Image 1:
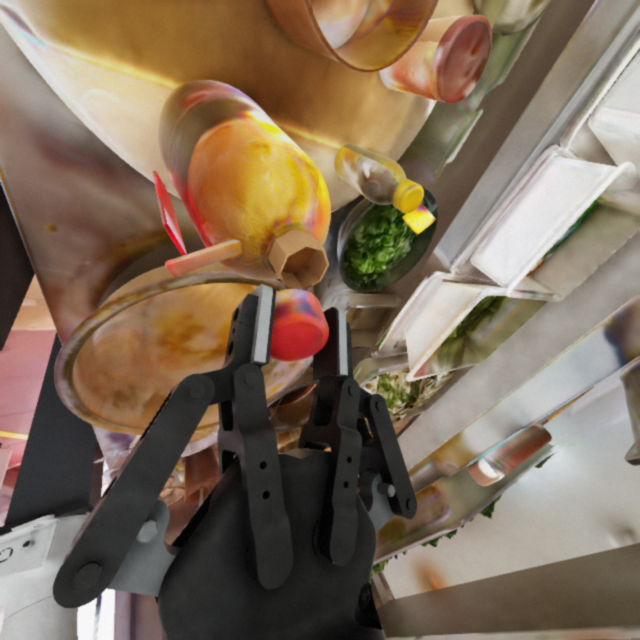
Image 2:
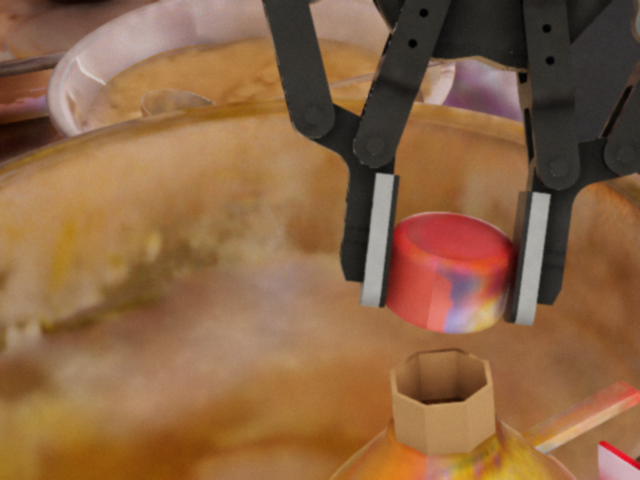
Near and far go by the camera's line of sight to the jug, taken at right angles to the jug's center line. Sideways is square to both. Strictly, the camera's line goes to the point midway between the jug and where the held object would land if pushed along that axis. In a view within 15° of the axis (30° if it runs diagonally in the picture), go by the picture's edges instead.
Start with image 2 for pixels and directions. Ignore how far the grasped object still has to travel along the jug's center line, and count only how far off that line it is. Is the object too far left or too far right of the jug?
right

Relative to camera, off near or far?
Far

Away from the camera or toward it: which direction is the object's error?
Away from the camera.

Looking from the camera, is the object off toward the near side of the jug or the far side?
Far side

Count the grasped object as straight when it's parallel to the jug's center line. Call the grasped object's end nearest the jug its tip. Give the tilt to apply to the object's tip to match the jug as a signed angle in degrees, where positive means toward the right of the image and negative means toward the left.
+11.1°

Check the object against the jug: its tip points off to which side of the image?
Left

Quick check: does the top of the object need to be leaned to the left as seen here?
Yes.

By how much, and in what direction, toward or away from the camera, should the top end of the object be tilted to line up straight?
4.2° toward the camera

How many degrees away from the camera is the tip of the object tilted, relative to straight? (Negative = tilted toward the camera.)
-4.2°
